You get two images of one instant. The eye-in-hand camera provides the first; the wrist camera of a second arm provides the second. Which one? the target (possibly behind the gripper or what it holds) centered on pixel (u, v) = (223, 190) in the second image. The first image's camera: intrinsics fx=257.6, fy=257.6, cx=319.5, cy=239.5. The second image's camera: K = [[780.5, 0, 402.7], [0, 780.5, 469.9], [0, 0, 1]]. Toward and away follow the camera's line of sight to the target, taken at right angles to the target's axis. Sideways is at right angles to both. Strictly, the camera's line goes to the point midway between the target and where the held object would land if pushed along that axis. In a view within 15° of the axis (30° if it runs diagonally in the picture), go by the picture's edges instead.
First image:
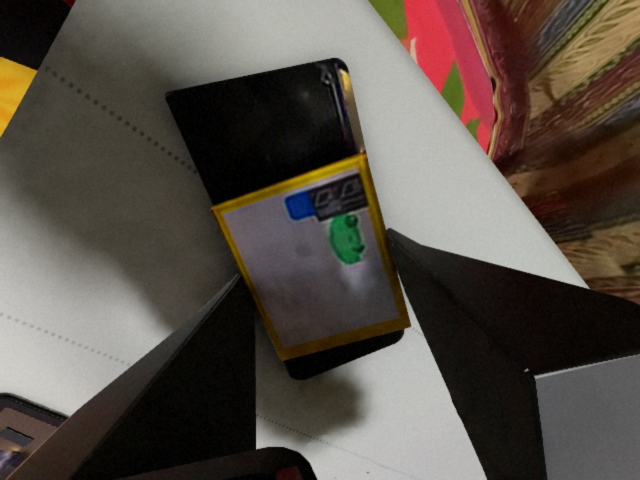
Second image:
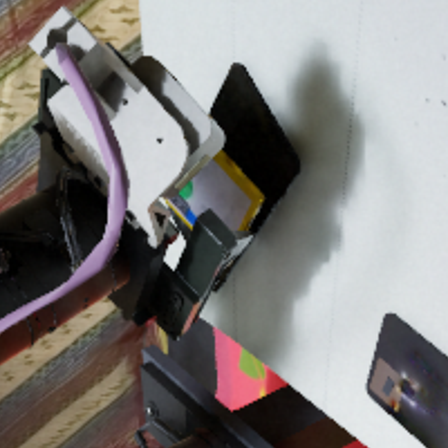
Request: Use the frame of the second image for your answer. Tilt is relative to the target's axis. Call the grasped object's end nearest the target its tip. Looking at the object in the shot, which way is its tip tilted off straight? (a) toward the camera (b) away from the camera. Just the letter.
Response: b
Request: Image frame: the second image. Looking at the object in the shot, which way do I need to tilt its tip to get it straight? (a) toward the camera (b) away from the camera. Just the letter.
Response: a
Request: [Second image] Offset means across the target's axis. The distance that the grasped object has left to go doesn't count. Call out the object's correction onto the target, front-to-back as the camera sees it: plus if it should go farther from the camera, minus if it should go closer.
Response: +5.5 mm
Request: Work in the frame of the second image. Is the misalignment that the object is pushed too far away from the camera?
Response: No
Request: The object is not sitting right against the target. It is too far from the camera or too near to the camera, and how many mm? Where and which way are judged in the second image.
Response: Too near to the camera, by 5.5 mm.
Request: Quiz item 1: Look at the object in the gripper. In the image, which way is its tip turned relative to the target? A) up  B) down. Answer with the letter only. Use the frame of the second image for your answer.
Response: A
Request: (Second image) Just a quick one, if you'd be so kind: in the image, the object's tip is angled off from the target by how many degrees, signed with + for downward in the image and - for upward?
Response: -13°
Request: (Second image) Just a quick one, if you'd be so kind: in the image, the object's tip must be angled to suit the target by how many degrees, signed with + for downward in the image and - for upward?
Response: +13°
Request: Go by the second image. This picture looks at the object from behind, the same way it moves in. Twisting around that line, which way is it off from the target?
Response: Counterclockwise.
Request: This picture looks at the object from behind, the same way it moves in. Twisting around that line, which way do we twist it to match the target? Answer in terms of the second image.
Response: Clockwise.
